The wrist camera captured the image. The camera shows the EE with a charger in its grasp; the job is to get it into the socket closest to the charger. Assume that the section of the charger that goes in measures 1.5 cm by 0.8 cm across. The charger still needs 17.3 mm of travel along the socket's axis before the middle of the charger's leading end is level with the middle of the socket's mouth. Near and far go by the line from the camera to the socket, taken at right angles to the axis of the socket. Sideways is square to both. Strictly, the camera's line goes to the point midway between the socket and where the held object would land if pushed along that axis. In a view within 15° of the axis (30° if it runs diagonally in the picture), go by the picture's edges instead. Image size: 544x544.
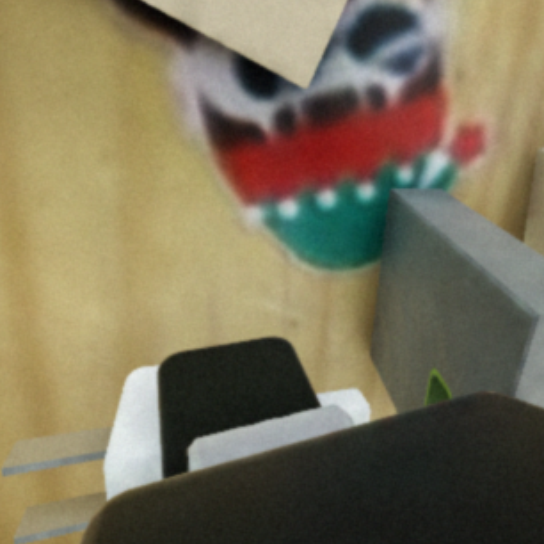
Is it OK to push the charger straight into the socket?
No. Tilt the charger's back end 3.5° further from the camera, pivoting on its leading end. Roll it 9.1° clockwise, as seen from its back end. Move the charger 0.0022 m further from the camera. Then slide it straight in.
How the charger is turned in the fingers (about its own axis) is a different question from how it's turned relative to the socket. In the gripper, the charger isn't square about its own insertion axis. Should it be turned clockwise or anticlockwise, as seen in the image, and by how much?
clockwise, 9.6°
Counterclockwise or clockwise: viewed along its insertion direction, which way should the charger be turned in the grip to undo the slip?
It should be turned clockwise in the grip.
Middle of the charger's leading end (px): (363, 426)
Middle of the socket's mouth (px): (435, 412)
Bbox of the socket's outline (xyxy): [422, 369, 451, 455]
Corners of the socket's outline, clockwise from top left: (432, 369), (451, 398), (438, 455), (422, 423)
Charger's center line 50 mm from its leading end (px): (70, 482)
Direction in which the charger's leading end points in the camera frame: [0.93, -0.03, 0.37]
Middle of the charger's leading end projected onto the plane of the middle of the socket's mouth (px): (440, 413)
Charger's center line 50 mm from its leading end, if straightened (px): (75, 477)
